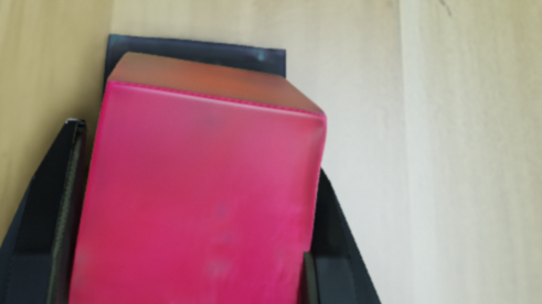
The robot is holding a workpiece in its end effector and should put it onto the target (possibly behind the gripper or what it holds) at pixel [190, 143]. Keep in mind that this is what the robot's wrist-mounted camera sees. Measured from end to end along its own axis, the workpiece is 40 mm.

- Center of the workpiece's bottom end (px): (192, 143)
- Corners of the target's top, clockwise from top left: (106, 33), (287, 43), (285, 266), (82, 254)
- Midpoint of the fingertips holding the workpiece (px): (194, 124)

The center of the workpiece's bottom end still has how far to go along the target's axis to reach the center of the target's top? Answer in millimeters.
Hard to tell from nearly end-on: probably 0 to 15 mm. A side view would settle it.
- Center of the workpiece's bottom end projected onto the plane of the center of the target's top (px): (192, 142)

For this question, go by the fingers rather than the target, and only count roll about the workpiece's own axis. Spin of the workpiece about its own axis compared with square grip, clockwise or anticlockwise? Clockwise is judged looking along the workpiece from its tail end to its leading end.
Clockwise

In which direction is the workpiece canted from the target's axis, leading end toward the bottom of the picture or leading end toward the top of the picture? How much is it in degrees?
Up, 14.1°

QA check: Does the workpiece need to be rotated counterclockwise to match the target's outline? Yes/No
Yes

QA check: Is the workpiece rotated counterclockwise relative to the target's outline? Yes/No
No

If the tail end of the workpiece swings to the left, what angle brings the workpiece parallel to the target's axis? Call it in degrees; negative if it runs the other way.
2.4

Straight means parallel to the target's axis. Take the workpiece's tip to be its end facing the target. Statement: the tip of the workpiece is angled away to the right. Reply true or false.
false
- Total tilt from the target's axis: 14.3°
